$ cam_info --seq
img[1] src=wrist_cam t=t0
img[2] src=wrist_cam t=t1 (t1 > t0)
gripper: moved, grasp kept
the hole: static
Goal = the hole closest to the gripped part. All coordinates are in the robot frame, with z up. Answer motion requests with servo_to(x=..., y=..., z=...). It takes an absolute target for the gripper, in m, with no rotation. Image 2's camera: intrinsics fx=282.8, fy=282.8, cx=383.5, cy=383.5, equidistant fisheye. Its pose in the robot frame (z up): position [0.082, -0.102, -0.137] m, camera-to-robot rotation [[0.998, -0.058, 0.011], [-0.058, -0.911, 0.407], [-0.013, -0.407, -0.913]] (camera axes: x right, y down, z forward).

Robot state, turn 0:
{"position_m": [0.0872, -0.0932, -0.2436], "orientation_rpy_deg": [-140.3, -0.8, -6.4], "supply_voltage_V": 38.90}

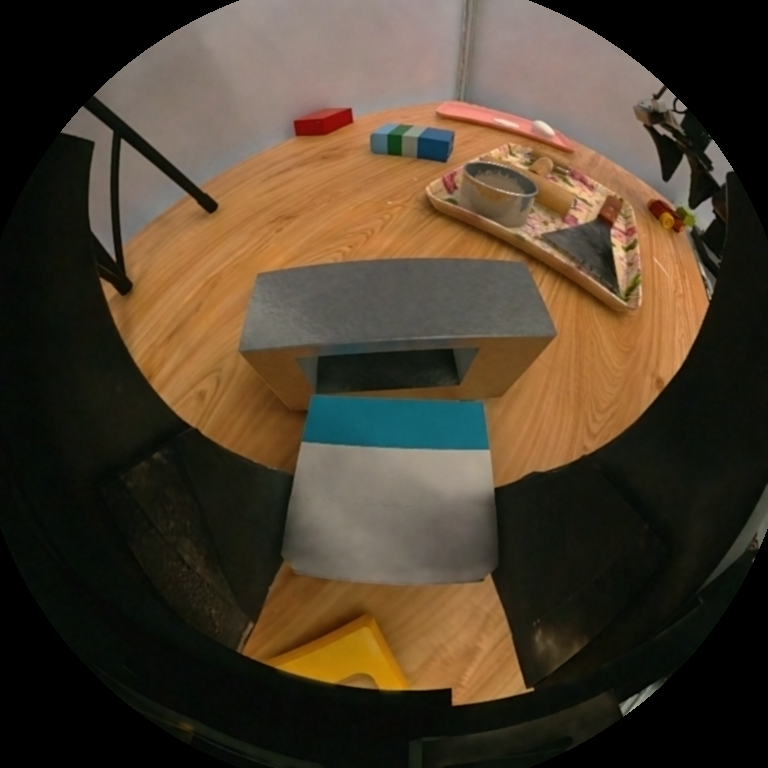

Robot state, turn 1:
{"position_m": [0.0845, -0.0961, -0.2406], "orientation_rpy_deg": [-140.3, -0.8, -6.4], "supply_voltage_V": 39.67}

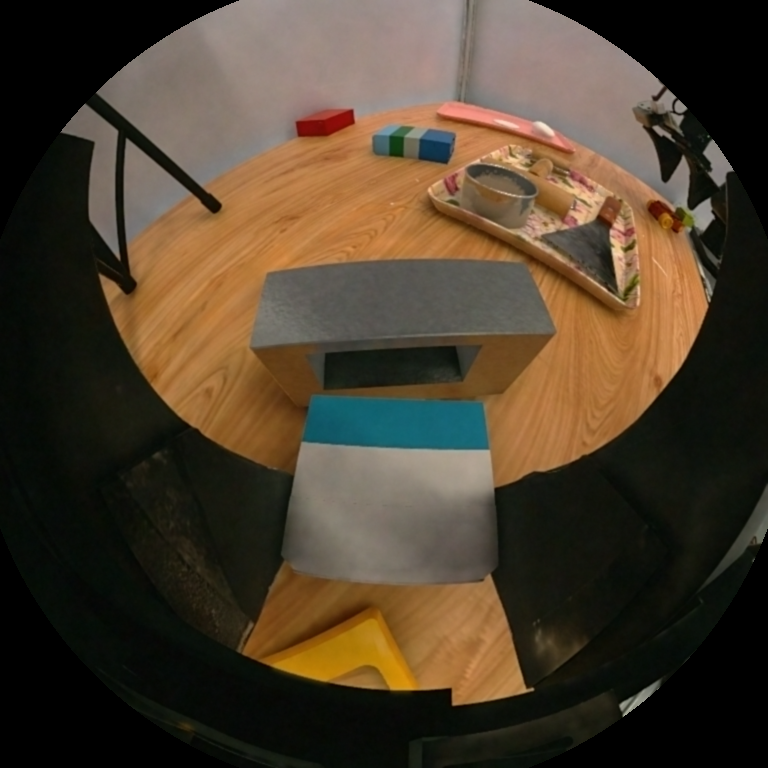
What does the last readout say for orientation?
[-140.3, -0.8, -6.4]
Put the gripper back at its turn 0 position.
servo_to(x=0.0872, y=-0.0932, z=-0.2436)
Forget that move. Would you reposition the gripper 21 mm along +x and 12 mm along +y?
servo_to(x=0.1055, y=-0.0841, z=-0.2406)
